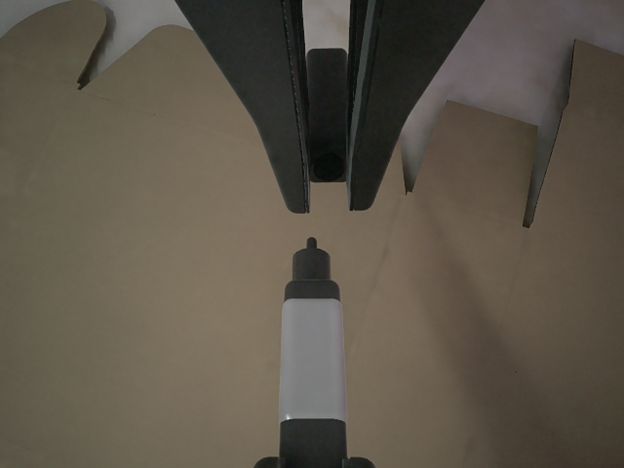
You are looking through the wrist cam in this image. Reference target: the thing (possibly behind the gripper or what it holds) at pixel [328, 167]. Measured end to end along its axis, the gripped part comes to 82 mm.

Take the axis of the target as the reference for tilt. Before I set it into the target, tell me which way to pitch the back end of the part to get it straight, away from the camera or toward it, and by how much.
Away from the camera by 6.9°
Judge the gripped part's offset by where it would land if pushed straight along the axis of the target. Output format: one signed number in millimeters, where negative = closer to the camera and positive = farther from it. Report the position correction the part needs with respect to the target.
-3.5
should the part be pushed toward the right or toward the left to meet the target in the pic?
toward the right
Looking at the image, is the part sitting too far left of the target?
Yes
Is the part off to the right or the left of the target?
It's off to the left.
